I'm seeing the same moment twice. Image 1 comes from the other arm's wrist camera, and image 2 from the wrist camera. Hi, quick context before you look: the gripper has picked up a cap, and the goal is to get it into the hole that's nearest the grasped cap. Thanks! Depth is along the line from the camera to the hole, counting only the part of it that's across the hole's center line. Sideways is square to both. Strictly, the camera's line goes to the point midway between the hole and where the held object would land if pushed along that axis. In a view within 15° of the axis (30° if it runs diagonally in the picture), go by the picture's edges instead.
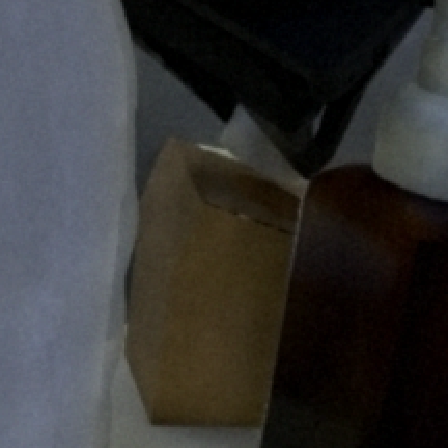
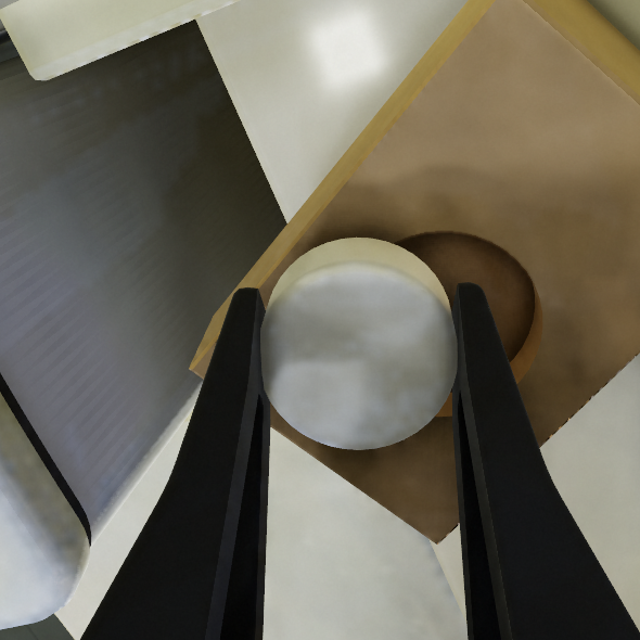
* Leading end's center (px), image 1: (258, 162)
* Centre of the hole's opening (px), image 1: (277, 199)
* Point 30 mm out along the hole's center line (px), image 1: (316, 120)
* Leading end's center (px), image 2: (358, 328)
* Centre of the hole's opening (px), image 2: (440, 327)
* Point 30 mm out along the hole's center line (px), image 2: (451, 412)
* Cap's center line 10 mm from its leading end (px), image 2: (357, 349)
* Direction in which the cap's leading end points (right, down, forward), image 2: [0.04, -0.31, 0.95]
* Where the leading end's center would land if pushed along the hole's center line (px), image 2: (359, 313)
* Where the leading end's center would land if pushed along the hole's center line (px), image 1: (251, 179)

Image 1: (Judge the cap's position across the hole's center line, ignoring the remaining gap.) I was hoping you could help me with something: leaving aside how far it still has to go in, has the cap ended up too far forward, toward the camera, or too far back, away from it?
back

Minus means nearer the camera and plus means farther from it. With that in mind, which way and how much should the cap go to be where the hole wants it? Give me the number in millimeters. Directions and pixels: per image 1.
-8.6 mm

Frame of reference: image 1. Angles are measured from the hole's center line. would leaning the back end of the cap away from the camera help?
no

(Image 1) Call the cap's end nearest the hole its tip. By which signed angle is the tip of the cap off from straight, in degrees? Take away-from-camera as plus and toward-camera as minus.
-3.9°

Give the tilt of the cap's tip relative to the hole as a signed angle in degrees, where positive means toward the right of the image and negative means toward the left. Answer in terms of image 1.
-3.1°

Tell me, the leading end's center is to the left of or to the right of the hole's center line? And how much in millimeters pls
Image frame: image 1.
11.0 mm left

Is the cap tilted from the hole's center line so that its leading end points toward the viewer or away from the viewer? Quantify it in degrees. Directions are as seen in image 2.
4.8° away

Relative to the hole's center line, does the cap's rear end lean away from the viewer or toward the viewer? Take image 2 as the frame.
Toward

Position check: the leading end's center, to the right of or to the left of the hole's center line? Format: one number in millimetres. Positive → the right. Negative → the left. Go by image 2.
-13.6

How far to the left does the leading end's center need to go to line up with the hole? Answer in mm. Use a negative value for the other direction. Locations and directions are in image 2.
-13.6
